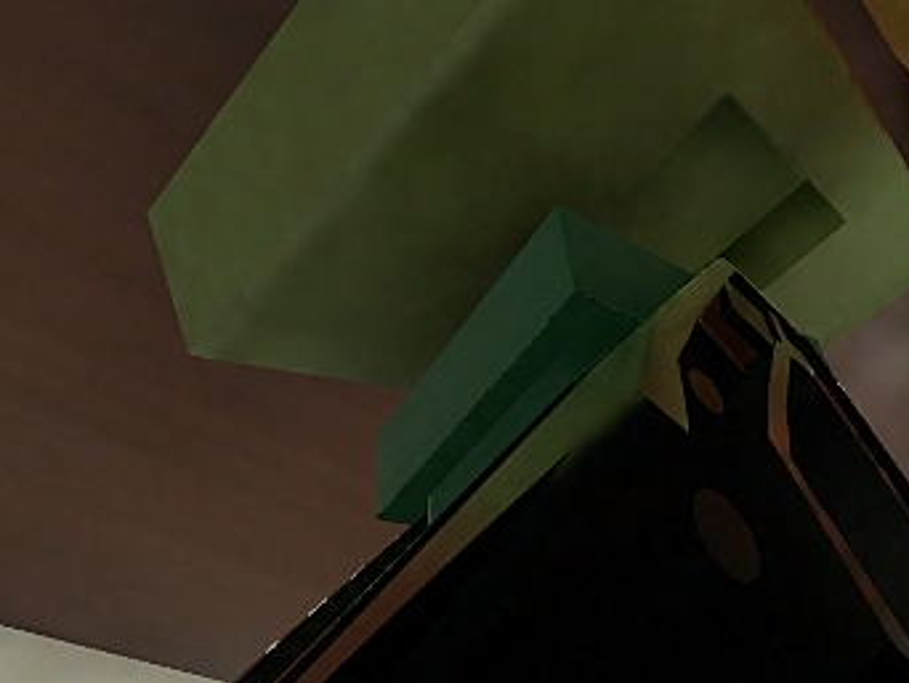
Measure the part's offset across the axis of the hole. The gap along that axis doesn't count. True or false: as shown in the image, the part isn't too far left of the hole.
False
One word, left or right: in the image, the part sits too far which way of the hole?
left
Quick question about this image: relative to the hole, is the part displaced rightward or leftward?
It's displaced leftward.
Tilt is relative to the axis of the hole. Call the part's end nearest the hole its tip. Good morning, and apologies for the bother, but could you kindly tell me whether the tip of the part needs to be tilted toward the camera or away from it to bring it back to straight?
Toward
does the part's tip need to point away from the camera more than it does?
no
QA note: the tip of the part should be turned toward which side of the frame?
Left
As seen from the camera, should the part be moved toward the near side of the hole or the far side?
far
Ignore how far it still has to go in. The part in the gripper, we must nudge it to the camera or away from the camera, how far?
Away from the camera, 8.5 mm.
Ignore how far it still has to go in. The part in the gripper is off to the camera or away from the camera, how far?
To the camera, 8.5 mm.
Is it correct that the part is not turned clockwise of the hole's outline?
Yes
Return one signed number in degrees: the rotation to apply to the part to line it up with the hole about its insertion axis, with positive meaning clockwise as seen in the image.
11
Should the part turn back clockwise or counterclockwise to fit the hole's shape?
clockwise
